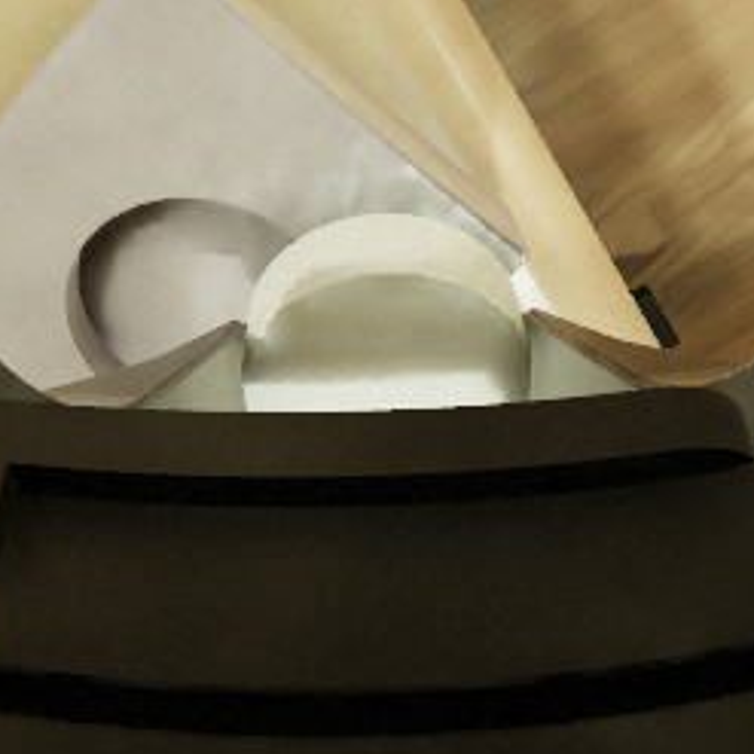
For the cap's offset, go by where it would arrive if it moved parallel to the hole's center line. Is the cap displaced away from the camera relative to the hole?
No
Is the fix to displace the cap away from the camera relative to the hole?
Yes
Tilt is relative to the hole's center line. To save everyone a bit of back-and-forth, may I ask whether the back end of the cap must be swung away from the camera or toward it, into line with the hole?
Toward
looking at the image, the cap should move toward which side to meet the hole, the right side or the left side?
the left side
